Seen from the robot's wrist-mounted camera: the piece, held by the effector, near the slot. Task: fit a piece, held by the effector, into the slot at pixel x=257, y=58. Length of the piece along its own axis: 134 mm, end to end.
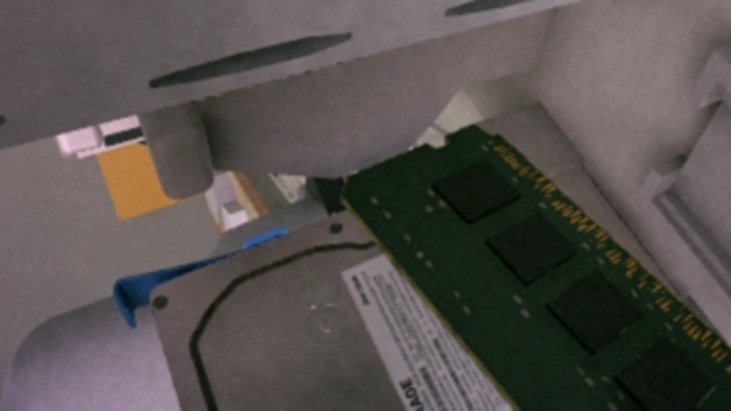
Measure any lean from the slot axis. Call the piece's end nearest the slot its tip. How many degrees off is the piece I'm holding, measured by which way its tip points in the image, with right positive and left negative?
-10°
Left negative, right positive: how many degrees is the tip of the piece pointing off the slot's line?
-10°
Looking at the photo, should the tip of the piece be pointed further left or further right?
It should be pointed further right.
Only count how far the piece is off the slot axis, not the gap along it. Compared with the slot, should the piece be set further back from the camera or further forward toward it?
Further forward
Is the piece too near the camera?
No
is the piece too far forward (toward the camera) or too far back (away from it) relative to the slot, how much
too far back, 11.6 mm
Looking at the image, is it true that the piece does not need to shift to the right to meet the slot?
Yes
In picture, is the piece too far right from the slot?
Yes
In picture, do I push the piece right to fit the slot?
No
